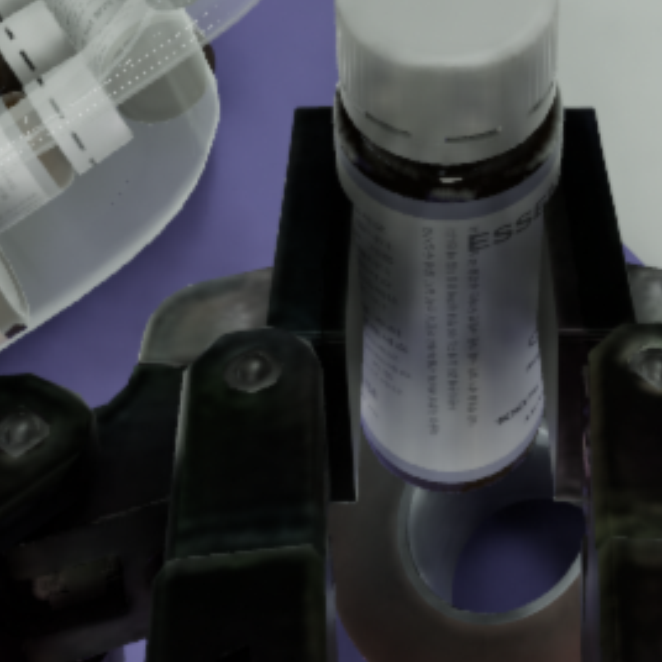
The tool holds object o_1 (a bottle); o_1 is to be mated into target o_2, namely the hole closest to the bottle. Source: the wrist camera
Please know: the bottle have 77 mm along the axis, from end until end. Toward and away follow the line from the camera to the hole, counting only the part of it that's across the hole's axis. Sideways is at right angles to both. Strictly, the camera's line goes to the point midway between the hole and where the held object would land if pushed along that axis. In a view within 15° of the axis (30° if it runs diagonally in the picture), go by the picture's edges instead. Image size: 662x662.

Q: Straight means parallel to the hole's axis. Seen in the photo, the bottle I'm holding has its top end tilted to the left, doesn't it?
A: No
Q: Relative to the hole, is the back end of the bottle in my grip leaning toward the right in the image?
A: Yes
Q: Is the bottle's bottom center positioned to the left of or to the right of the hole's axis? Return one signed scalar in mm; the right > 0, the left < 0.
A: 0.9
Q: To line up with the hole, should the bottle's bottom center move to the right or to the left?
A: left
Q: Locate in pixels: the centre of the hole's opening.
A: [498, 512]
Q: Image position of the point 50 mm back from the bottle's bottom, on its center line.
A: [448, 164]
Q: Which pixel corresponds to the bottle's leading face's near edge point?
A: [491, 489]
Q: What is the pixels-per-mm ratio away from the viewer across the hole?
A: 6.7
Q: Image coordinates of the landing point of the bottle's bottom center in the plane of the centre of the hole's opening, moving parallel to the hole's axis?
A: [503, 508]
